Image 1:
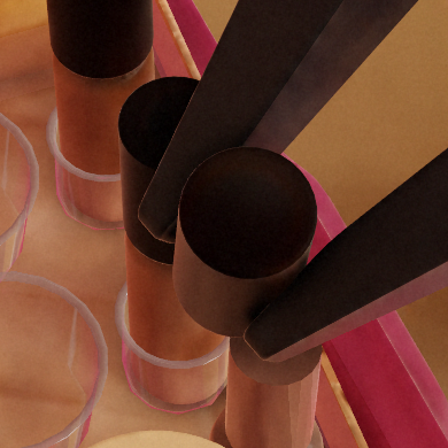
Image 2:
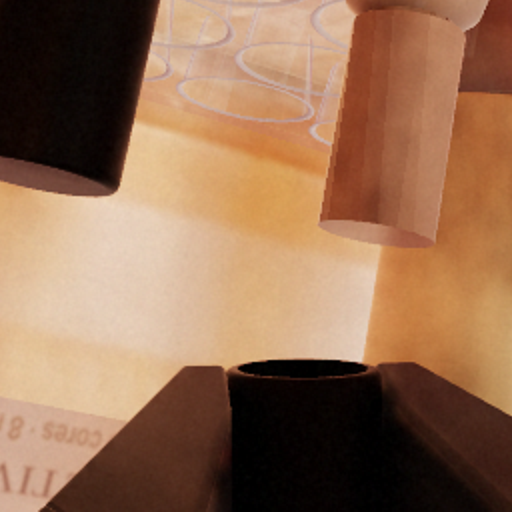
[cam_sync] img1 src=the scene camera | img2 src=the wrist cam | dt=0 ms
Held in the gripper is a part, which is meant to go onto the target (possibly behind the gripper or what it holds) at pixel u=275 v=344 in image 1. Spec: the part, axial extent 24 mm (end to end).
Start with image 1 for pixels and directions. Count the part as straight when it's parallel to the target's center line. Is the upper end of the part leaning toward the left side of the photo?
No

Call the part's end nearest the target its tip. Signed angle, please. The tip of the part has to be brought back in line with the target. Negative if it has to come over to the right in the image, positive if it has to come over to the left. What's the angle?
-1.9°

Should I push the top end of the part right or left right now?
Left

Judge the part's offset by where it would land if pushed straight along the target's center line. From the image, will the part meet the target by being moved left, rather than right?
No

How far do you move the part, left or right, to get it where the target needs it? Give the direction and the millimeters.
5.1 mm right

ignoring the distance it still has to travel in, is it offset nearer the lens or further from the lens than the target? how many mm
further from the lens, 0.9 mm

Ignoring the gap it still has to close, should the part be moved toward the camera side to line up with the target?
Yes

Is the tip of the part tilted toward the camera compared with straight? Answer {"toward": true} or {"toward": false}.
{"toward": false}

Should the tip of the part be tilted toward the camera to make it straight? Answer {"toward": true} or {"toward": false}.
{"toward": true}
